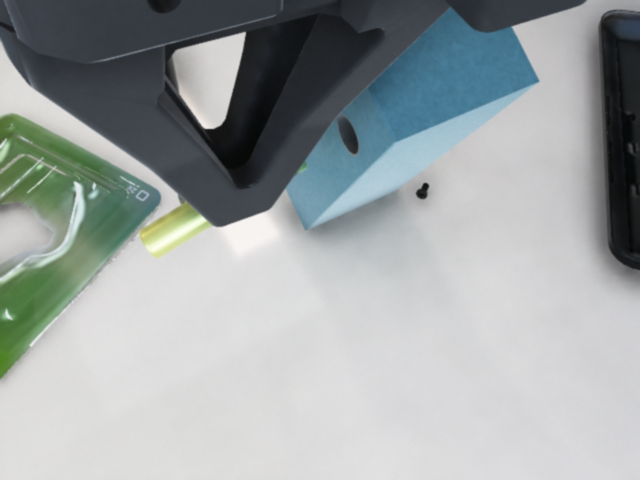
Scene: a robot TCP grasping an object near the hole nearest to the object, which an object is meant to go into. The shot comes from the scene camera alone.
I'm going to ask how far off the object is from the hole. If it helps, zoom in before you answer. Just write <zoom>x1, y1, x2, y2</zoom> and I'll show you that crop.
<zoom>270, 80, 370, 180</zoom>
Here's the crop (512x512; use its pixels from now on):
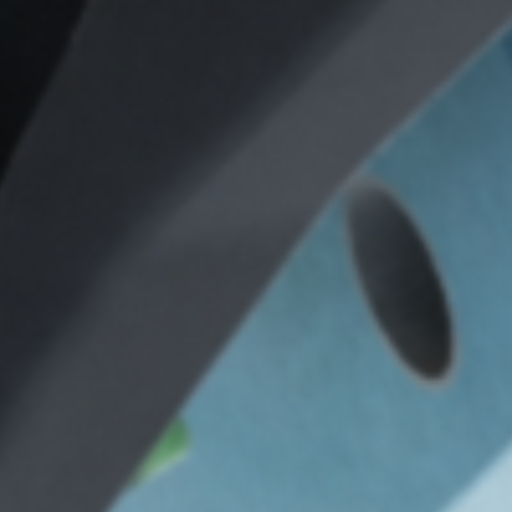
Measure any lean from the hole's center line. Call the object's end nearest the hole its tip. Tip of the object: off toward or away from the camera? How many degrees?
Toward, 13.9°
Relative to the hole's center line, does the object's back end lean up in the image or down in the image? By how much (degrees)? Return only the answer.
Down, 8.9 degrees
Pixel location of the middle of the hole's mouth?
(400, 283)
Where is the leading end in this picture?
(167, 364)
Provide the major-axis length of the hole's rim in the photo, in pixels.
207 px
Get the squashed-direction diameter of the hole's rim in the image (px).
75 px
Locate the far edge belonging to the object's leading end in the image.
(161, 363)
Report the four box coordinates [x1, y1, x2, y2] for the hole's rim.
[349, 184, 452, 379]
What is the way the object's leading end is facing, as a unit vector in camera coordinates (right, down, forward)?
[0.85, -0.52, 0.01]
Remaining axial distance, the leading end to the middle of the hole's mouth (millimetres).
11.8 mm
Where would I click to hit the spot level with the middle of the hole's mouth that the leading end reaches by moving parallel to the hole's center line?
(396, 271)
